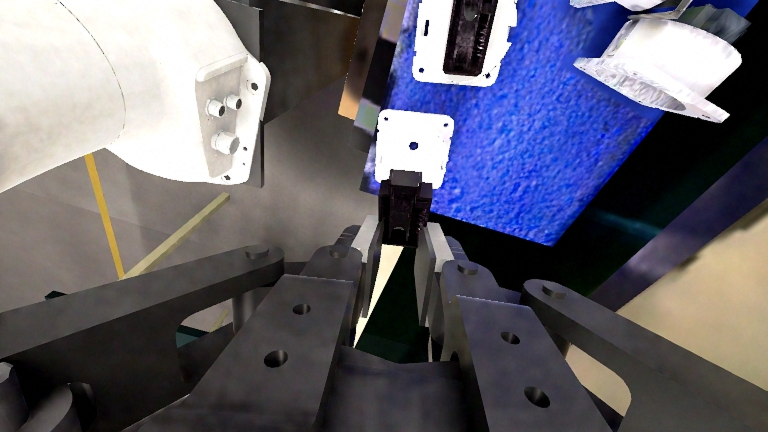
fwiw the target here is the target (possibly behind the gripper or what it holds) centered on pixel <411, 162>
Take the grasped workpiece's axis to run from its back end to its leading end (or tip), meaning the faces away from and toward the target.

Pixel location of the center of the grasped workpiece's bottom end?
[404, 204]

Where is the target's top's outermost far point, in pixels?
[409, 194]

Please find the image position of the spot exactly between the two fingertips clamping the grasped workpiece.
[399, 248]

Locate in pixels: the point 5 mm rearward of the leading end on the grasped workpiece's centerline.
[403, 215]

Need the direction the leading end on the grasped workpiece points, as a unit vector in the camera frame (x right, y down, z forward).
[0.12, -0.76, 0.64]

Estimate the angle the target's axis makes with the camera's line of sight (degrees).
23°

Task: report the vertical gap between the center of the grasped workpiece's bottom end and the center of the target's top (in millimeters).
61.3 mm

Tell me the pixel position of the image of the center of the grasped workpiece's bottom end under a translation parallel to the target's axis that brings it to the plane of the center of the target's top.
[408, 147]

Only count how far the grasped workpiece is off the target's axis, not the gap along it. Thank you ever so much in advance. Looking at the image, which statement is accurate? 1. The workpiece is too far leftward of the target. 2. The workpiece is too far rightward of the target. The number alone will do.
1

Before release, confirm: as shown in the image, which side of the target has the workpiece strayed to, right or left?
Left

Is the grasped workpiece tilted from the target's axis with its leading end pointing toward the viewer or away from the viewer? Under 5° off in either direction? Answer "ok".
Toward

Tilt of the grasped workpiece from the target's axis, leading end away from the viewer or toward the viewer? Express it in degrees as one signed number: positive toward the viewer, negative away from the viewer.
16

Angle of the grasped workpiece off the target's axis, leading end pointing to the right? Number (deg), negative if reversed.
2

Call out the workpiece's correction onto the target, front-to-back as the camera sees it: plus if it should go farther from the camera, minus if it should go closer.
+8.7 mm

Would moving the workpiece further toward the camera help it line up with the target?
No
